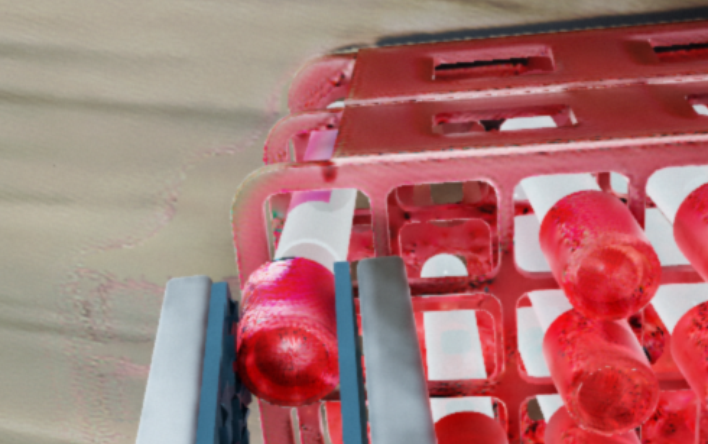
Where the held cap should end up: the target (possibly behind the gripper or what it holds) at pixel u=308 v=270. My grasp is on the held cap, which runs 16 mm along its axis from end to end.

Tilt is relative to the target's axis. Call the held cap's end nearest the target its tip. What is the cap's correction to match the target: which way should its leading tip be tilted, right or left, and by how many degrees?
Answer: Right, 6 degrees
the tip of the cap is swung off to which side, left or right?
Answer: left
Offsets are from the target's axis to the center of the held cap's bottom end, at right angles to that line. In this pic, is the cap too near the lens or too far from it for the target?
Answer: Too near
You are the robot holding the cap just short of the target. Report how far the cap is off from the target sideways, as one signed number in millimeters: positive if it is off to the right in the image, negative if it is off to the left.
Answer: -1 mm
